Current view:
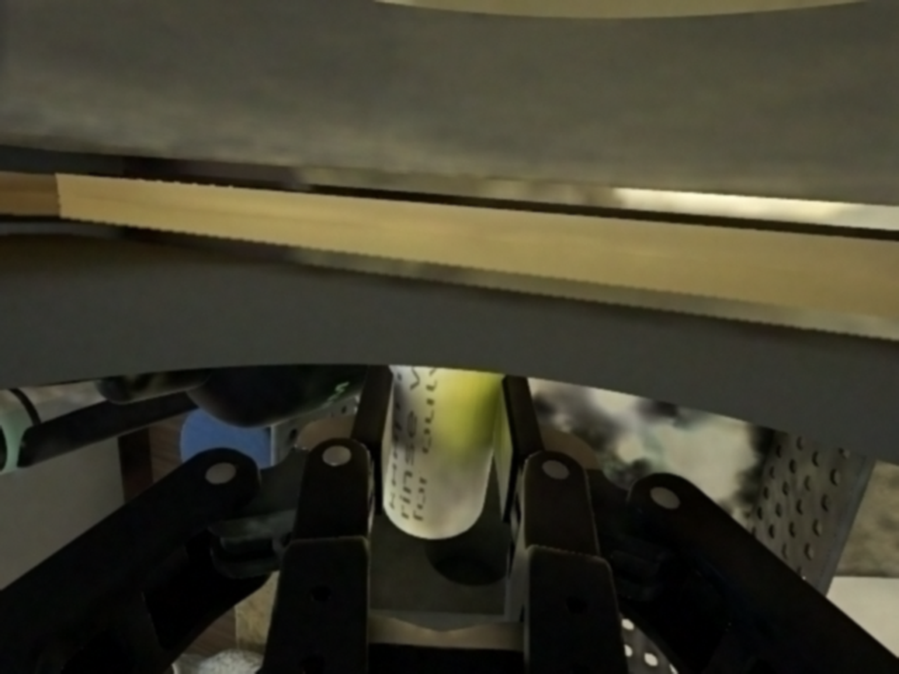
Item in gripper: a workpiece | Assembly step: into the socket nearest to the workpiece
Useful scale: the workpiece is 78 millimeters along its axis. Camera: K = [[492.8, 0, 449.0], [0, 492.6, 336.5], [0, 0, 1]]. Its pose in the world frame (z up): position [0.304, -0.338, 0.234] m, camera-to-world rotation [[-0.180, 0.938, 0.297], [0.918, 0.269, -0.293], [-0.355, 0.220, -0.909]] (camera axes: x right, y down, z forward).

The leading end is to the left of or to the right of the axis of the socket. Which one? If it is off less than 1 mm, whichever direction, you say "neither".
Left
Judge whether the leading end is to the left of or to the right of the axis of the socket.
Left
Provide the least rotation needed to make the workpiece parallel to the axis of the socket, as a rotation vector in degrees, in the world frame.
[0, 4, -1]
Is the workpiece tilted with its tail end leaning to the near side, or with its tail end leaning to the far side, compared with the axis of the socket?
Far side
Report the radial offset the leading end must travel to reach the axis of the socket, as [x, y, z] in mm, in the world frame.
[-2.2, 12.4, -7.2]
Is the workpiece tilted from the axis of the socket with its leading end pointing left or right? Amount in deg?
0 degrees
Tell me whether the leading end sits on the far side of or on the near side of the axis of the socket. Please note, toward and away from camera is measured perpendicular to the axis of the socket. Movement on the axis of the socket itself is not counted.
Near side
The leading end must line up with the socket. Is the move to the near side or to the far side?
Far side
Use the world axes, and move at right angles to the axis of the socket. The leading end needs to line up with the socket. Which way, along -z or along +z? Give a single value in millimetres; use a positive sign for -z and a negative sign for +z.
7.2
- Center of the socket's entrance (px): [471, 542]
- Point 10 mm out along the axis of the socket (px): [473, 524]
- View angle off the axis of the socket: 35 degrees
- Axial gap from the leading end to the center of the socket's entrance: 21.7 mm
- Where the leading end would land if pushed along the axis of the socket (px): [428, 546]
